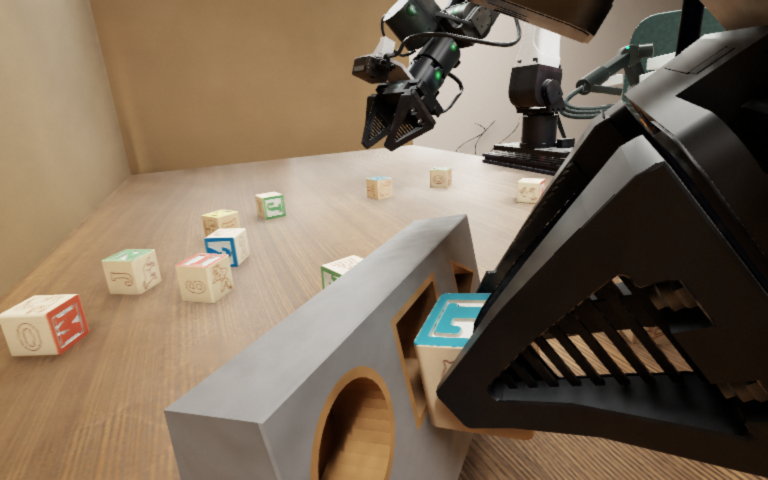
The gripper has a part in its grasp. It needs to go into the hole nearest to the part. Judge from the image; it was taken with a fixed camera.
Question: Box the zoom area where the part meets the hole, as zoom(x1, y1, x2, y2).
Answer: zoom(280, 170, 590, 480)
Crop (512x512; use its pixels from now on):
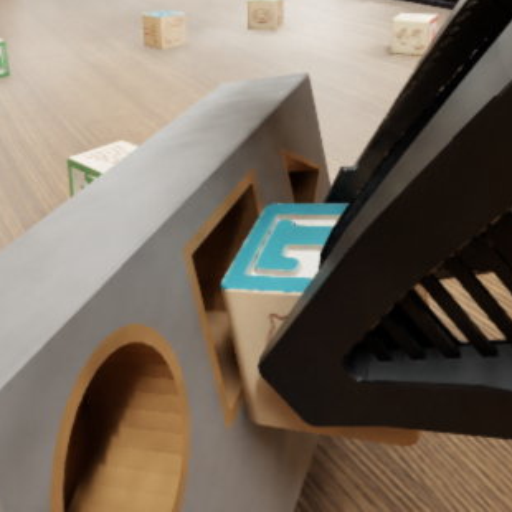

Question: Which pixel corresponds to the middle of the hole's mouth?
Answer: (241, 288)

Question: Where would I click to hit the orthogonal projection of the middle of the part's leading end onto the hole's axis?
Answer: (252, 288)

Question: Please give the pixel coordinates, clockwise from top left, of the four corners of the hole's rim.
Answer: (251, 182), (281, 314), (230, 410), (191, 255)

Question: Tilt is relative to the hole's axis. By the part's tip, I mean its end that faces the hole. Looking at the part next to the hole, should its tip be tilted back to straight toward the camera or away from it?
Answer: Its tip should be tilted back away from the camera.

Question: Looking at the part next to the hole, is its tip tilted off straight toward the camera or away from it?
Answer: Its tip is tilted off toward the camera.

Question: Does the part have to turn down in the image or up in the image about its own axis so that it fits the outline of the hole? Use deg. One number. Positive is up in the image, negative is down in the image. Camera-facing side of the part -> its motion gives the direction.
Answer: 5

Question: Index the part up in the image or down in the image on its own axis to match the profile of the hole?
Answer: up

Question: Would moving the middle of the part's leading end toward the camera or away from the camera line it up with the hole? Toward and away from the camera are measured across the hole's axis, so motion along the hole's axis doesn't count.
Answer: toward

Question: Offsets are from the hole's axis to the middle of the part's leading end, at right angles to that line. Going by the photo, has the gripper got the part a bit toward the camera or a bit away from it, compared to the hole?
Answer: A bit away from the camera, 2 mm.

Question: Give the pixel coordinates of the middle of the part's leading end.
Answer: (256, 307)

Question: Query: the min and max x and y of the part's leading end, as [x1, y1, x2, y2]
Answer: [216, 202, 288, 423]

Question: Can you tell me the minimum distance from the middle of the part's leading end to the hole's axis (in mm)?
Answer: 4 mm
